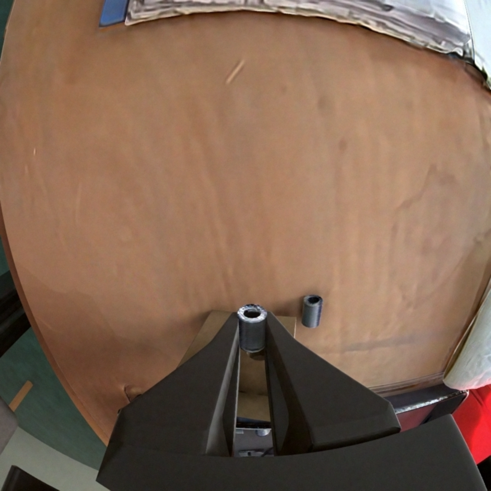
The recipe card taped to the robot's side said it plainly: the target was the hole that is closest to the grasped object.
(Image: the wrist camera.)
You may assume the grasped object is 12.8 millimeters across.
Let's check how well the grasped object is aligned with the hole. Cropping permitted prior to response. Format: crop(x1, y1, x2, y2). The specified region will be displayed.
crop(170, 290, 310, 430)
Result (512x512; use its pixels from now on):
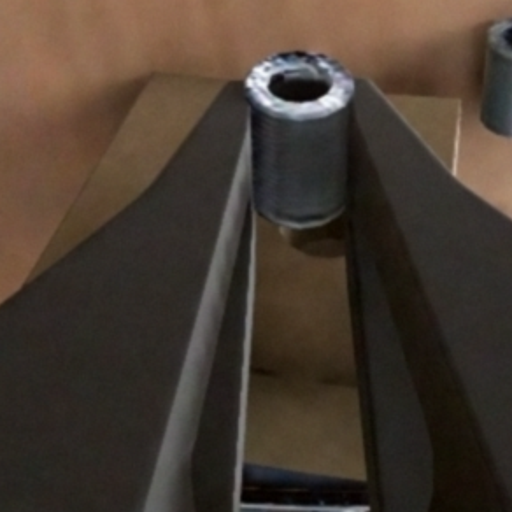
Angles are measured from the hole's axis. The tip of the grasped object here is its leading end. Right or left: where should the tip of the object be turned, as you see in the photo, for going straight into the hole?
right
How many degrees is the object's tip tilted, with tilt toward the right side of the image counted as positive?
-2°
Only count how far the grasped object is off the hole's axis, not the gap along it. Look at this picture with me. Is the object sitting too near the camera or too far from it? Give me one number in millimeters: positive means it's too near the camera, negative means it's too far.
+11.1 mm
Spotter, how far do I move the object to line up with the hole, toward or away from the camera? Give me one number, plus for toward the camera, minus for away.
-11.1 mm
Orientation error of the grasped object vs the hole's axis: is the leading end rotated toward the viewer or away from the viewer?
Away
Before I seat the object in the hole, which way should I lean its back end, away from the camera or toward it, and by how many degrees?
Away from the camera, by 3 degrees.
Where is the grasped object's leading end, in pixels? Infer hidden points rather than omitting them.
(299, 194)
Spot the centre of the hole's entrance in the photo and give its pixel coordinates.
(329, 222)
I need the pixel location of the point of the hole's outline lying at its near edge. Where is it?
(331, 258)
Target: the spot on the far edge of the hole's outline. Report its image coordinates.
(327, 188)
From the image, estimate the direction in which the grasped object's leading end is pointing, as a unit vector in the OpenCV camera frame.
[0.02, 0.92, 0.39]
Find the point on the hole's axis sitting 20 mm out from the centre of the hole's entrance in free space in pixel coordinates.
(327, 116)
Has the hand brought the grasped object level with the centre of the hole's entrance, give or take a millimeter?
No
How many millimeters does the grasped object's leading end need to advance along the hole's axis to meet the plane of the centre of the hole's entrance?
16.1 mm
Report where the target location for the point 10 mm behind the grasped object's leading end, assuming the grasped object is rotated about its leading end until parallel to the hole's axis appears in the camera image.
(296, 134)
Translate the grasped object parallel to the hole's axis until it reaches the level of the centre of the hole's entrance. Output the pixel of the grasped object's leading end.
(303, 278)
